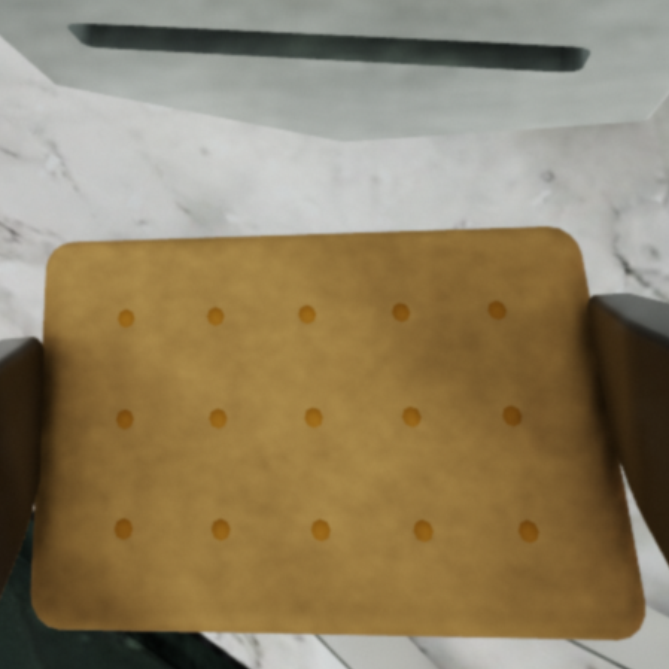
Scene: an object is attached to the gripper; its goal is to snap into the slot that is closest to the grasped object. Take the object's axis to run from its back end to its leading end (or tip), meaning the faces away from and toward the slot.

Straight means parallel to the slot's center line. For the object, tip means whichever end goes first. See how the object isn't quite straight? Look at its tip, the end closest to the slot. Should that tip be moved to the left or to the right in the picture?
Right
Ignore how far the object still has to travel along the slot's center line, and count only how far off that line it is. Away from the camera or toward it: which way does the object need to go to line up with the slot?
toward
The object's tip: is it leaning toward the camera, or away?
away
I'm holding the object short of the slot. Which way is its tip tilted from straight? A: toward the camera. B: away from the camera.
B
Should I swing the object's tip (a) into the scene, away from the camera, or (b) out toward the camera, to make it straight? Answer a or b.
b
